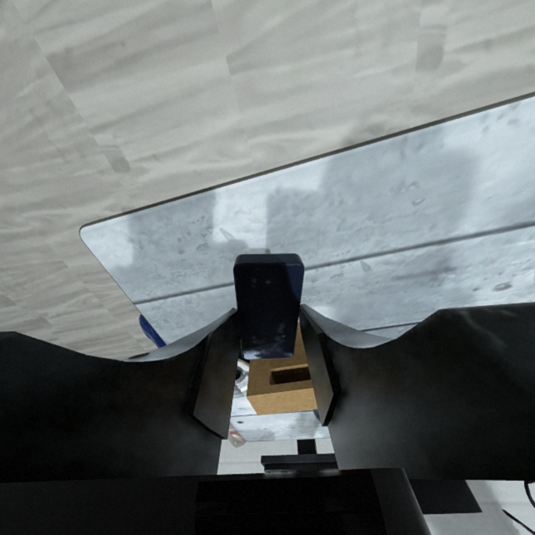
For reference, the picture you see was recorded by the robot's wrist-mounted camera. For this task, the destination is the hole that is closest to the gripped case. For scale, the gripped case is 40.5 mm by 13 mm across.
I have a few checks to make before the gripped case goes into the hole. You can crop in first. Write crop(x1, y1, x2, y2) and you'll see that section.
crop(160, 210, 360, 410)
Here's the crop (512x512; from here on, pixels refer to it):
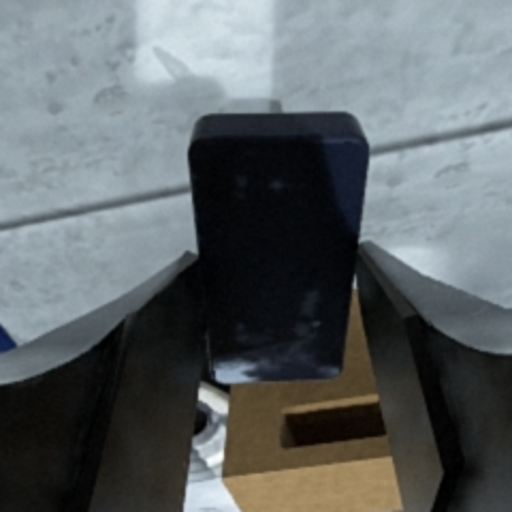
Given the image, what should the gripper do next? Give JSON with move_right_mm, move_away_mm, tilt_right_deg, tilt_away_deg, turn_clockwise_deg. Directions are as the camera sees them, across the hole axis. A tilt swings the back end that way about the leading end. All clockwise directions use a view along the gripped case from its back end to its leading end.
{"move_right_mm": 12.9, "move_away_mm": -8.6, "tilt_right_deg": -15, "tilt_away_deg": 5, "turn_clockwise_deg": 3}
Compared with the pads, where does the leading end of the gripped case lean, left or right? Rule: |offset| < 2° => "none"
Left
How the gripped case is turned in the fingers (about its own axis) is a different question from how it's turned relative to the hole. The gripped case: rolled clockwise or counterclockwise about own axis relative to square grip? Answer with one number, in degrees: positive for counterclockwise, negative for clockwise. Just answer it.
2
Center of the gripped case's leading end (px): (276, 364)
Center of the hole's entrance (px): (340, 419)
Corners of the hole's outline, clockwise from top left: (280, 408), (398, 391), (407, 432), (280, 449)
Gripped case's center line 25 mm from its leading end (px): (276, 311)
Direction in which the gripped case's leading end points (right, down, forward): [0.00, 0.86, 0.51]
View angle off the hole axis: 31°
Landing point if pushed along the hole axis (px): (296, 413)
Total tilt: 16°
